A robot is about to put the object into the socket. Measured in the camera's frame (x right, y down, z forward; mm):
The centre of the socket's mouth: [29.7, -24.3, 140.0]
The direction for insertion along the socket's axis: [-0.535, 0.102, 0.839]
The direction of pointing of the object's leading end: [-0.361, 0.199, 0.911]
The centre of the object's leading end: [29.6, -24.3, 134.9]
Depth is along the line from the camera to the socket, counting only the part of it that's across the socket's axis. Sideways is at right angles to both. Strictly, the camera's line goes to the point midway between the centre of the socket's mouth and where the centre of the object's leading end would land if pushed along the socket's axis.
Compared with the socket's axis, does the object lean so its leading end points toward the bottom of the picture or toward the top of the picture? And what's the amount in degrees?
8.9° down
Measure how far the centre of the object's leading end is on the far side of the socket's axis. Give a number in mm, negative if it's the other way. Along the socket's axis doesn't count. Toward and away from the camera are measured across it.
-2.8
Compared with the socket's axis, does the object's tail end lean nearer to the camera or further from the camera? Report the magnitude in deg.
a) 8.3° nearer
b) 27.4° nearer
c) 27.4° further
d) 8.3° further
a
